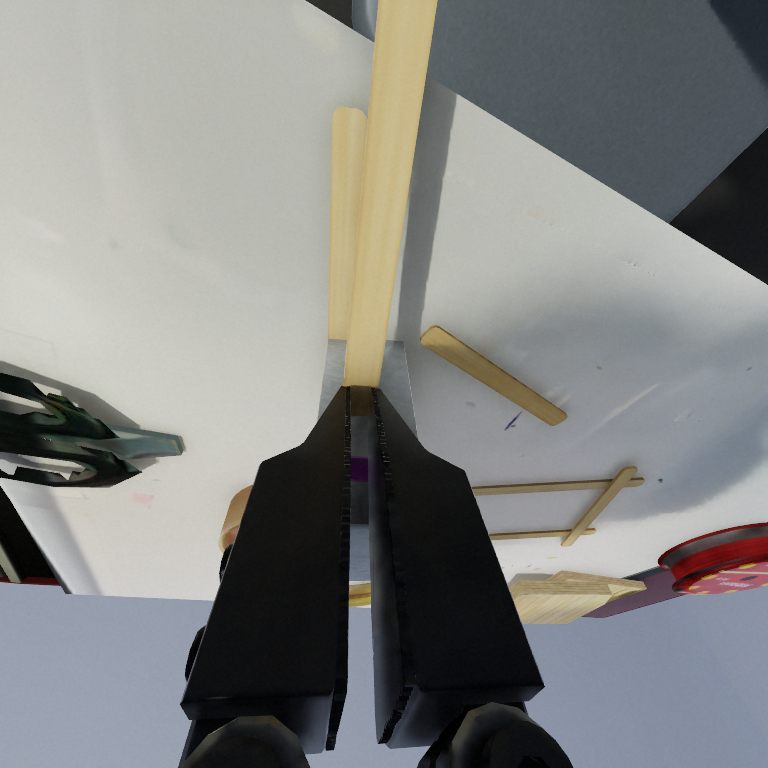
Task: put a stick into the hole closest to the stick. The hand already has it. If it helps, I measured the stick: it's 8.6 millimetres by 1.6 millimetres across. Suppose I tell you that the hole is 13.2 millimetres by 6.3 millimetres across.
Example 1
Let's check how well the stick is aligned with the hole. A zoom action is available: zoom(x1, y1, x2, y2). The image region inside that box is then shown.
zoom(250, 310, 470, 530)
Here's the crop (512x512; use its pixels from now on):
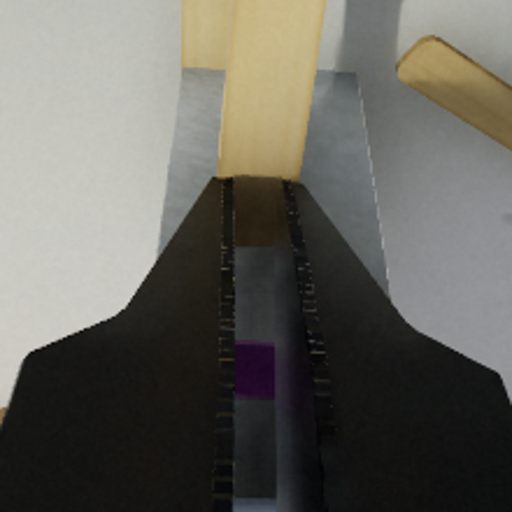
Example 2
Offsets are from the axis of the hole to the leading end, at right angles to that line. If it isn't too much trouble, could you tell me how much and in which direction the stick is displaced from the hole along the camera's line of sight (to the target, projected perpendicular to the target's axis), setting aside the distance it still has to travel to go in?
10 mm away from the camera
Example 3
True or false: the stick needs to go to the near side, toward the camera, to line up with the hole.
True
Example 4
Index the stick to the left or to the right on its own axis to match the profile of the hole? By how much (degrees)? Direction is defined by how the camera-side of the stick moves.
7° left
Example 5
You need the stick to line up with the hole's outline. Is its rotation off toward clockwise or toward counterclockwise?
It's off toward counterclockwise.
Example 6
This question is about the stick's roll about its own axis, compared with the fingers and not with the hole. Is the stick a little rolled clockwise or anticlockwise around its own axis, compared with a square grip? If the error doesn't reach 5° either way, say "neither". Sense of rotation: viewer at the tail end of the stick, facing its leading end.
anticlockwise
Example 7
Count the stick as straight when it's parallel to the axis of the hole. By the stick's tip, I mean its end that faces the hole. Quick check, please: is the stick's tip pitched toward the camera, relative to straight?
Yes
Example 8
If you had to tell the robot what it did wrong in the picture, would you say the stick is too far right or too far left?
I'd say it's too far left.
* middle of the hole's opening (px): (268, 369)
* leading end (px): (249, 243)
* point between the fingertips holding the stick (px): (253, 183)
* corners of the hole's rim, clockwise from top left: (208, 343), (326, 348), (329, 397), (205, 393)
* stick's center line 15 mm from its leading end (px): (264, 120)
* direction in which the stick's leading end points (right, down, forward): [-0.14, 0.87, 0.47]
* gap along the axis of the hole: 9 mm
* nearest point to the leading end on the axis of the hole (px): (276, 319)
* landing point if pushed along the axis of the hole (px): (243, 295)
